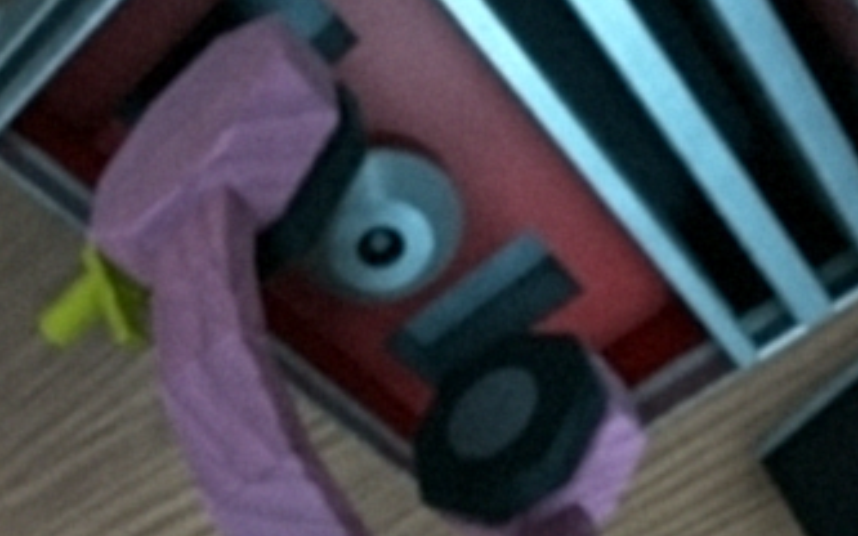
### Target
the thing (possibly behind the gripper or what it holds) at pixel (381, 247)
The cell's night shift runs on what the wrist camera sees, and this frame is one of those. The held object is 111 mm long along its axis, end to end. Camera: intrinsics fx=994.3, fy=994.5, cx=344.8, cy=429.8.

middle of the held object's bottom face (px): (381, 259)
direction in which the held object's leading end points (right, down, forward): [-0.07, -0.67, 0.74]
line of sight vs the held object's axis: 33°
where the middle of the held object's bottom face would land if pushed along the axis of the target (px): (375, 237)
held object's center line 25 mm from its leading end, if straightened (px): (398, 331)
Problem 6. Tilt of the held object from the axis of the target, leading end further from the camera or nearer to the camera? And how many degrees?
further, 1°
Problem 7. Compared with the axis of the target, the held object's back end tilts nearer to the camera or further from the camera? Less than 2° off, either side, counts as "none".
none
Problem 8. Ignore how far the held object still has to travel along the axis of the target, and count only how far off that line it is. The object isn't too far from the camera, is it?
No, it isn't.
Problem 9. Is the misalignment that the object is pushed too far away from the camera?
No
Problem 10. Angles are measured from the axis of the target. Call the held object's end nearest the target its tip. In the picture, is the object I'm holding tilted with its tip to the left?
No
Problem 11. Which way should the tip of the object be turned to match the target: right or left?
Left
